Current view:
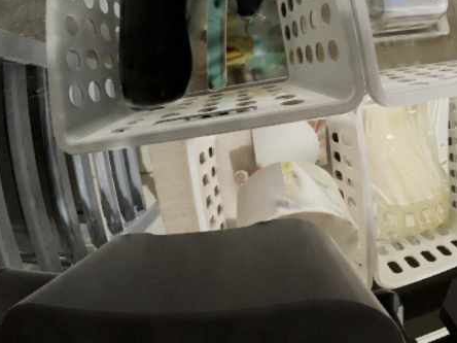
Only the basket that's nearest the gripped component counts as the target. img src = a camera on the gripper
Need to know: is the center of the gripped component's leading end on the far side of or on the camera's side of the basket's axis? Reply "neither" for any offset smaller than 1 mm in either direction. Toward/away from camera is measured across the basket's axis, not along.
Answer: camera's side

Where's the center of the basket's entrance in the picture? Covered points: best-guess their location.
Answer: (286, 225)

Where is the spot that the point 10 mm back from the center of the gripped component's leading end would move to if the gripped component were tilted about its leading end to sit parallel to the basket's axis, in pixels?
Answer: (289, 208)

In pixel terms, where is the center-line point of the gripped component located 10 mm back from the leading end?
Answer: (290, 215)

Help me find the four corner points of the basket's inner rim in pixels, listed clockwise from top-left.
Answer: (189, 126), (356, 107), (368, 298), (223, 320)

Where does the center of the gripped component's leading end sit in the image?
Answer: (288, 203)

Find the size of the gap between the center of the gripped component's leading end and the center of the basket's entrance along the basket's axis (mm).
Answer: 35.3 mm

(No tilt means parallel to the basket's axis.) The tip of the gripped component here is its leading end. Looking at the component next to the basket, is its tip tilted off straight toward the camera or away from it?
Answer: Its tip is tilted off toward the camera.

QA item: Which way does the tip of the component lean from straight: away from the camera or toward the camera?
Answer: The tip leans 23° toward the camera.

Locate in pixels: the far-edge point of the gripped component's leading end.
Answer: (299, 237)

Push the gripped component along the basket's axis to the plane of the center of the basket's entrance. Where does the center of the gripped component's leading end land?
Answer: (283, 189)
